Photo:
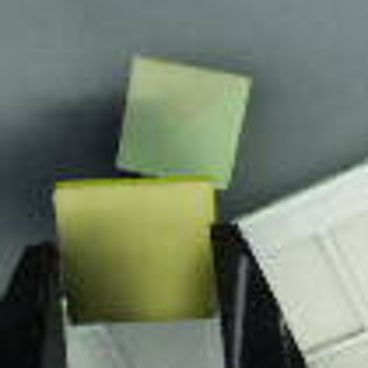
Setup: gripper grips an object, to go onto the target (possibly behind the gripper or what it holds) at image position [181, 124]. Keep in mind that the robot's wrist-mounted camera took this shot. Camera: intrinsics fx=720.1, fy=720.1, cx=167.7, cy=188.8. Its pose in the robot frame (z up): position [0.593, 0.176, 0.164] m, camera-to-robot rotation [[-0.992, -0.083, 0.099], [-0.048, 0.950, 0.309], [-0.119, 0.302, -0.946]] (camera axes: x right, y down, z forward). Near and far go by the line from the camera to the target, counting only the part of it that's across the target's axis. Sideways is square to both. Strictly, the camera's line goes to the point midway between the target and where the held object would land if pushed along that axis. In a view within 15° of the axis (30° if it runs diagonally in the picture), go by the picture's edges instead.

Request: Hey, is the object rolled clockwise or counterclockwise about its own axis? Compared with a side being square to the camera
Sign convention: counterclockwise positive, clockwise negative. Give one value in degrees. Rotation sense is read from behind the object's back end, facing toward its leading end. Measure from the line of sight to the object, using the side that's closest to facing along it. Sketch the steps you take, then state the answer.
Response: Across its leading end, its midline runs from [62, 251] to [214, 244]
Square to the camera, that would run from [62, 246] to [213, 250]
So it's rolled about 5° counterclockwise
Final answer: 5
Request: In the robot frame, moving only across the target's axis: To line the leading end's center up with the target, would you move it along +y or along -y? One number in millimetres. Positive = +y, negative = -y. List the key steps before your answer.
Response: Move right ≈ -2.1 mm, along [-0.94, 0.34, 0.00]
Move to the far side ≈ -12.7 mm, along [0.34, 0.94, 0.00]
y: -2.1 × 0.34 + -12.7 × 0.94 = -12.7 mm
Final answer: -12.7
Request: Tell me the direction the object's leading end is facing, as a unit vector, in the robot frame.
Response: [0.15, -0.08, -0.99]
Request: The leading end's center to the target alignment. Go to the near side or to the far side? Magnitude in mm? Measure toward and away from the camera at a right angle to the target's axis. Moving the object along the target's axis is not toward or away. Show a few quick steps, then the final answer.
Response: Leading end at [138, 248], target at [181, 124]
Gap along the axis ≈ 43.8 mm
Pushed straight on, it lands at [168, 177]
Its miss has a component of 53.2 px to the far side
Scale that way ≈ 4.17 px/mm
Offset = 53.2 / 4.17 = 12.8 mm
Final answer: 12.8 mm to the near side
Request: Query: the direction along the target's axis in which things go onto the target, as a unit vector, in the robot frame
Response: [0.00, 0.00, -1.00]
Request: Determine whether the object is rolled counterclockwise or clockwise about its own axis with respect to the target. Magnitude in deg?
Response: 12° counterclockwise
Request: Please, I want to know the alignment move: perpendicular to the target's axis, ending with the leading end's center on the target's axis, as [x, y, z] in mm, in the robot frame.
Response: [-2.4, -12.7, 0.0]
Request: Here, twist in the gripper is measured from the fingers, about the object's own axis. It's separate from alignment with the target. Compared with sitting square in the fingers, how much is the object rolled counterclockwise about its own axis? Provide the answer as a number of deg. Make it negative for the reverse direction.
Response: -2
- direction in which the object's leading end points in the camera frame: [-0.02, -0.38, 0.92]
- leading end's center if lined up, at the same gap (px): [155, 180]
